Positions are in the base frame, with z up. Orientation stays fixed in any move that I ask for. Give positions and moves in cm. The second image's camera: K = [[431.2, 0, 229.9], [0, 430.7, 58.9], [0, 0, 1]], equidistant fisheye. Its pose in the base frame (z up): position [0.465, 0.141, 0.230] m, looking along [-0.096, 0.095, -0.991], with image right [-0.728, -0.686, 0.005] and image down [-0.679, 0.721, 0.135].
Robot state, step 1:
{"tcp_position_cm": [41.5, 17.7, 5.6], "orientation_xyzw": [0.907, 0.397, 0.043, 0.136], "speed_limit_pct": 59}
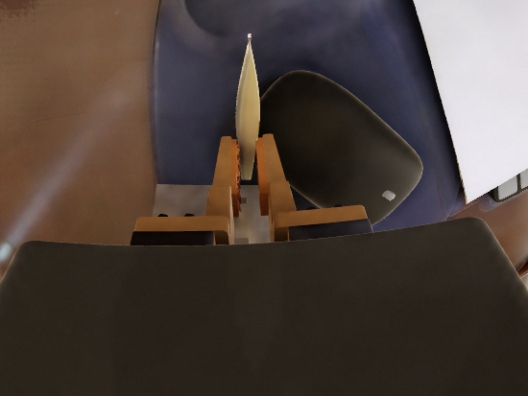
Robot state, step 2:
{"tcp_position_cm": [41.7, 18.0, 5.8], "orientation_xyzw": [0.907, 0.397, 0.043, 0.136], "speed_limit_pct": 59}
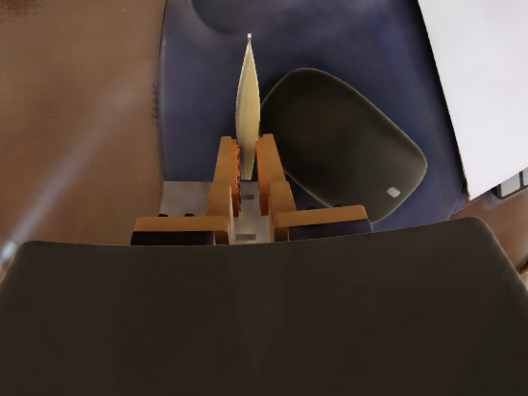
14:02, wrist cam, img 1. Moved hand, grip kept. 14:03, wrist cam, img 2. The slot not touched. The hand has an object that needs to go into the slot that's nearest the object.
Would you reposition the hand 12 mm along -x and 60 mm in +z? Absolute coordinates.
[40.5, 18.0, 11.8]
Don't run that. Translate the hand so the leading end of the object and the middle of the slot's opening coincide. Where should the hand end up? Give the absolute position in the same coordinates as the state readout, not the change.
[40.9, 18.9, 5.2]
